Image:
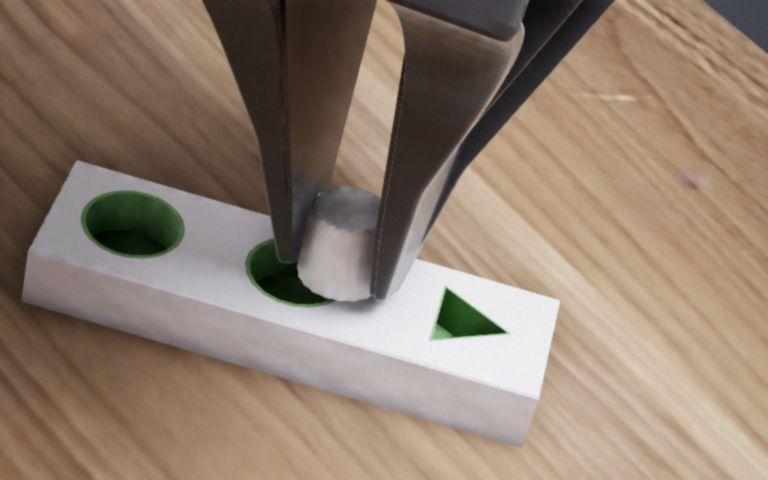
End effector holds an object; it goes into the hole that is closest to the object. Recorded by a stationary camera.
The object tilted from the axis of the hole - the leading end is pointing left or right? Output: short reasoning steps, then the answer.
Leading end at [341, 273]
10 mm back along its center line: [347, 232]
If it were straight, that would be at [351, 234]
The difference has a component of 4.2 px left
At about 5.17 px/mm, that's 4.2 / 5.17 = 0.8 mm
Its top leans asin(0.8 / 10) = 5° that way, so its leading end points right
So: right

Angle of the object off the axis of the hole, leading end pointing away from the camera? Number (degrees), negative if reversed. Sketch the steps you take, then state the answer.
Leading end at [341, 273]
10 mm back along its center line: [347, 232]
If it were straight, that would be at [351, 234]
The difference has a component of 1.2 px away from the camera
At about 3.25 px/mm, that's 1.2 / 3.25 = 0.4 mm
Its top leans asin(0.4 / 10) = 2° that way, so its leading end points toward the camera
So: -2

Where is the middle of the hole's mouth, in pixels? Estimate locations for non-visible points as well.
[297, 271]

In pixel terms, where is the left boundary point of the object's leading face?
[297, 265]

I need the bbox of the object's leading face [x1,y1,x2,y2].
[297, 245, 385, 301]

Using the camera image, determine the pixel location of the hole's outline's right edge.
[343, 283]

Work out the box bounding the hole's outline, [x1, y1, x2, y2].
[249, 240, 344, 304]

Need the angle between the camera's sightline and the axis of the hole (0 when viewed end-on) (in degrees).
50°

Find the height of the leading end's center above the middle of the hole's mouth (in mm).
1.9 mm

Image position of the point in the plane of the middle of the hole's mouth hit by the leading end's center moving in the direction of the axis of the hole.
[339, 280]

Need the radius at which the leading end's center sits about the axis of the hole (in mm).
8.6 mm
